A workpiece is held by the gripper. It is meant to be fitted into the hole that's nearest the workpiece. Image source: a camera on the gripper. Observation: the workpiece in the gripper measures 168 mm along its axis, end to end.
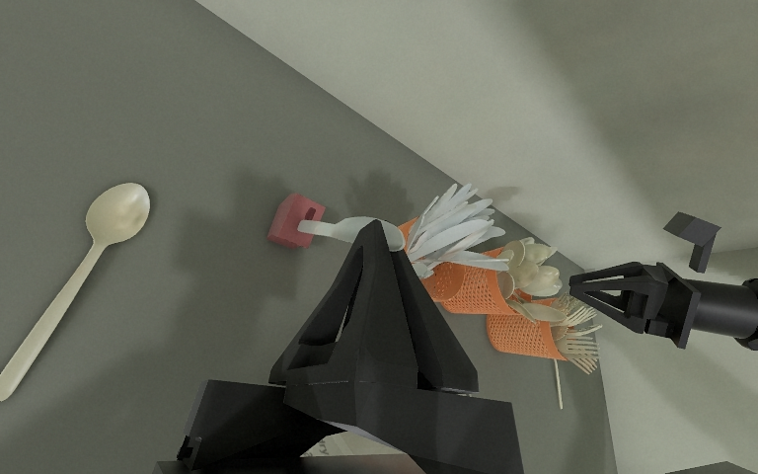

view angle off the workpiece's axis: 15°
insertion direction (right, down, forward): [-0.51, -0.09, 0.86]
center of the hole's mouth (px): (309, 215)

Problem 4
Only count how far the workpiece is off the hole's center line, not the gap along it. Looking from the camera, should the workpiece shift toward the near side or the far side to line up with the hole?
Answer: Far side

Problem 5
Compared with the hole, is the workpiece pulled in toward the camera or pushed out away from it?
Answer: Pulled in
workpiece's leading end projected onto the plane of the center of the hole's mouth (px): (299, 225)
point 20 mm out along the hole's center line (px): (316, 215)

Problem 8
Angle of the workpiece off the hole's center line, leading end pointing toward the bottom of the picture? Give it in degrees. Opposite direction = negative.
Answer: 1
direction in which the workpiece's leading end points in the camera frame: [-0.51, -0.08, 0.86]

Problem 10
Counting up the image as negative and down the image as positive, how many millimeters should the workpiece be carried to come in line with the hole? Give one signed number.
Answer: -11 mm

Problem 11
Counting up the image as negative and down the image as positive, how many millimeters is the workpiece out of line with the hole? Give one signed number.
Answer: +11 mm
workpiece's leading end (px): (299, 225)
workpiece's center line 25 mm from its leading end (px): (307, 226)
